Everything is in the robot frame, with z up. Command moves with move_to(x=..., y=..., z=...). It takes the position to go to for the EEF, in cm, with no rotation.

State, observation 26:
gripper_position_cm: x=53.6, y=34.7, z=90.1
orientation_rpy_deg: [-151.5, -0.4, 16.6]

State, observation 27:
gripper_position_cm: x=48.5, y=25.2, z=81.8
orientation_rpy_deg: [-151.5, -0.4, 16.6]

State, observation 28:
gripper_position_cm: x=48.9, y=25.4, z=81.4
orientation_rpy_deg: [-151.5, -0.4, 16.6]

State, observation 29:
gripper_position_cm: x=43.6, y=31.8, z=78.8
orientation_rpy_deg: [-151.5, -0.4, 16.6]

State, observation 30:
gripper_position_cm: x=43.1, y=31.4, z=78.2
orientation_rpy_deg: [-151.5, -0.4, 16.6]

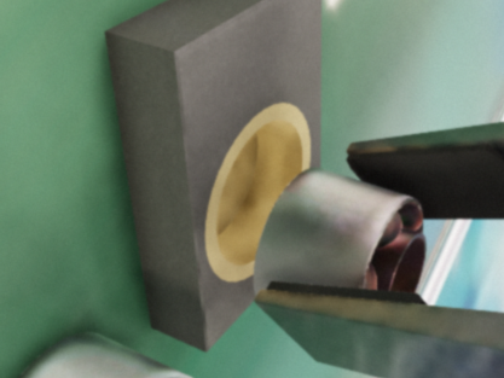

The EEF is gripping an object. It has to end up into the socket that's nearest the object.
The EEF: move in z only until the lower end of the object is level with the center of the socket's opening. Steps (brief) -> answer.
Now at x=43.1, y=31.4, z=78.2
Move by x=0.0, y=0.0, z=-1.4
x: 43.1 + 0.0 = 43.1
y: 31.4 + 0.0 = 31.4
z: 78.2 - 1.4 = 76.8
=> move_to(x=43.1, y=31.4, z=76.8)

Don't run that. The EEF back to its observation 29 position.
move_to(x=43.6, y=31.8, z=78.8)
